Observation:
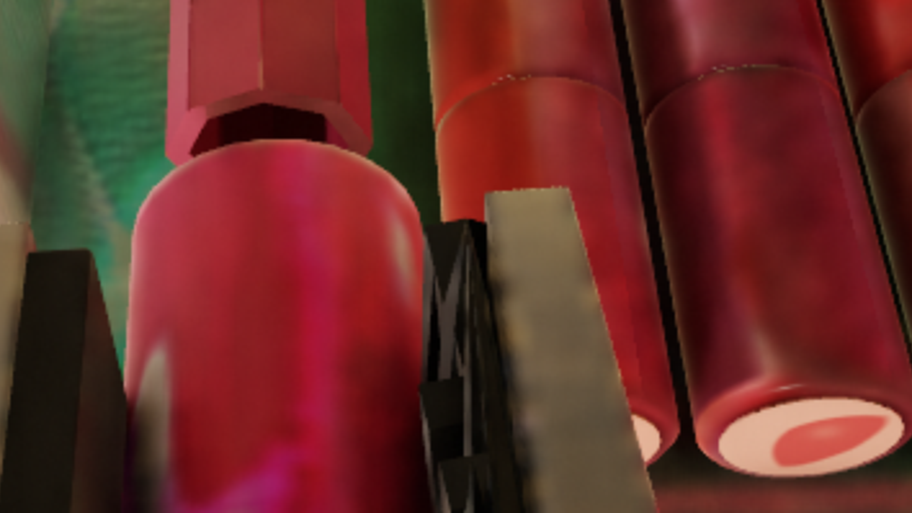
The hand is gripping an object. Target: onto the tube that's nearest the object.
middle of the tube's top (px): (268, 149)
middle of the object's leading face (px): (277, 238)
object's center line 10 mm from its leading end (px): (280, 373)
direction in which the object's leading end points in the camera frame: [0.00, -0.65, 0.76]
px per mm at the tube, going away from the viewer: 9.0

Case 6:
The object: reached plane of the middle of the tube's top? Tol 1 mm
no
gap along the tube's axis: 7.7 mm
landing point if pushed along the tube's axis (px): (275, 130)

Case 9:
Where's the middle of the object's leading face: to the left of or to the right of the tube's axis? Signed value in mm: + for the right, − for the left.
0.5

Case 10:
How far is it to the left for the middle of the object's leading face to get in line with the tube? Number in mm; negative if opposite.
0.5

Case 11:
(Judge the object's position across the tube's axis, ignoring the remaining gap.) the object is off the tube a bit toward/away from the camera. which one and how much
toward, 2.1 mm

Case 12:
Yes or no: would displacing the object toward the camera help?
No

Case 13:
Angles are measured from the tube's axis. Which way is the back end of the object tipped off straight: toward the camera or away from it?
The back end is tipped toward the camera.

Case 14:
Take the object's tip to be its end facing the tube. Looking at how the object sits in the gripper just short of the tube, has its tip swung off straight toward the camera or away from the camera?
Its tip has swung 12° away from the camera.
